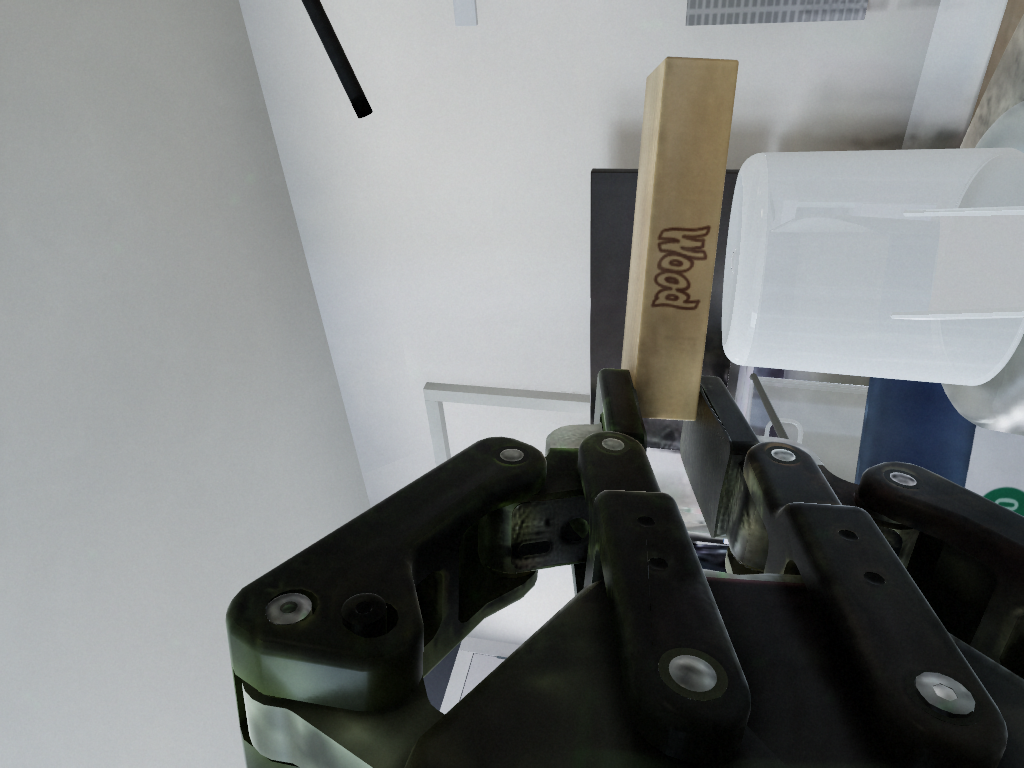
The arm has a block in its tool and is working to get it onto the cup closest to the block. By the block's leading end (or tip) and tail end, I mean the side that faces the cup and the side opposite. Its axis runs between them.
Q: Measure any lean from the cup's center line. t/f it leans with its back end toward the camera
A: true
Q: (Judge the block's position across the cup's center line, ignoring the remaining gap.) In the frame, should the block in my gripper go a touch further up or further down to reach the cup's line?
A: down
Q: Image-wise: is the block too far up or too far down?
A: Too far up
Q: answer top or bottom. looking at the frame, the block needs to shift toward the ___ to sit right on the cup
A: bottom
